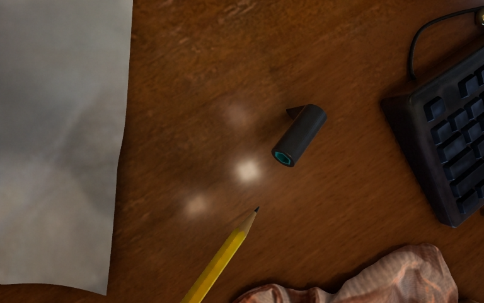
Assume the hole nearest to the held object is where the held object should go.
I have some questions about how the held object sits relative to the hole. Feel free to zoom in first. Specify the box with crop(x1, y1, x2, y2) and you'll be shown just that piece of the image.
crop(210, 100, 360, 250)
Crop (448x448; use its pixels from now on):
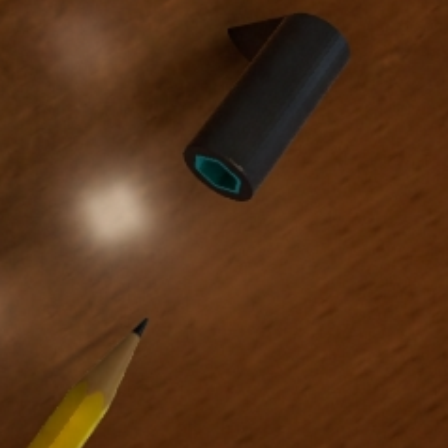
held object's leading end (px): (147, 318)
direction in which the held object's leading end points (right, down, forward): [0.57, -0.65, 0.50]
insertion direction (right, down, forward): [0.59, -0.73, 0.34]

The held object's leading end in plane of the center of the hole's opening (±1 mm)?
no
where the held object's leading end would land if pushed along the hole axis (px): (243, 184)

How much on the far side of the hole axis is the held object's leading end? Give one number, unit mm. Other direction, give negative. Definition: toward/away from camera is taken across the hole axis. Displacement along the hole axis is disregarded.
-3

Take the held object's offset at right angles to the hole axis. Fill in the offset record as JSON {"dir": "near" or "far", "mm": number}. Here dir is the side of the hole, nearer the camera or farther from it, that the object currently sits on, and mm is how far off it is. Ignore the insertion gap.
{"dir": "near", "mm": 3}

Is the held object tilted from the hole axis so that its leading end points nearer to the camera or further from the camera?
further

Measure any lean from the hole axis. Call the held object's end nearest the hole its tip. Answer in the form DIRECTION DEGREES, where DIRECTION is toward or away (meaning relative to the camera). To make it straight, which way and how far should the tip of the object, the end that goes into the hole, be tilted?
toward 10

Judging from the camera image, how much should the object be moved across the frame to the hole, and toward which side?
6 mm toward the left
